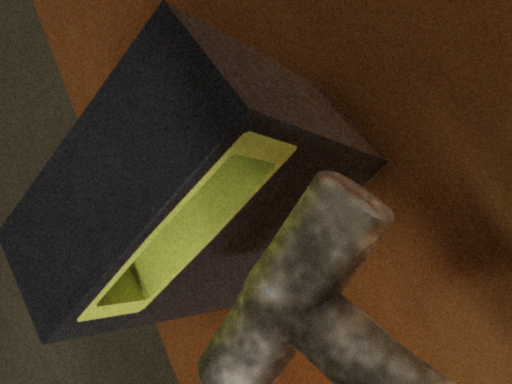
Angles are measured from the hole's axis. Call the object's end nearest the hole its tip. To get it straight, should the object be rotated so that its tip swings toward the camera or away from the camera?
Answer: Toward the camera

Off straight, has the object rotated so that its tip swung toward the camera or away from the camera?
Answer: Away from the camera

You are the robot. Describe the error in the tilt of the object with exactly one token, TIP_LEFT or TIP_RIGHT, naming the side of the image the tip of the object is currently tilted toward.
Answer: TIP_LEFT

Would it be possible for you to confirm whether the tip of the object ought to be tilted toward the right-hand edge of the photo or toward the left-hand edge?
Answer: It ought to be tilted toward the right-hand edge.

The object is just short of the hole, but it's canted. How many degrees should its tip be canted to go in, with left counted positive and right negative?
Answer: -14°

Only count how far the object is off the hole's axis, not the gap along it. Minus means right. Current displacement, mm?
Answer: -12.5 mm

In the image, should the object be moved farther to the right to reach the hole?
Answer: No

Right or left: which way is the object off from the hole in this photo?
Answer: It's off to the right.

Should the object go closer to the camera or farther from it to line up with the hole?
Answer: Farther
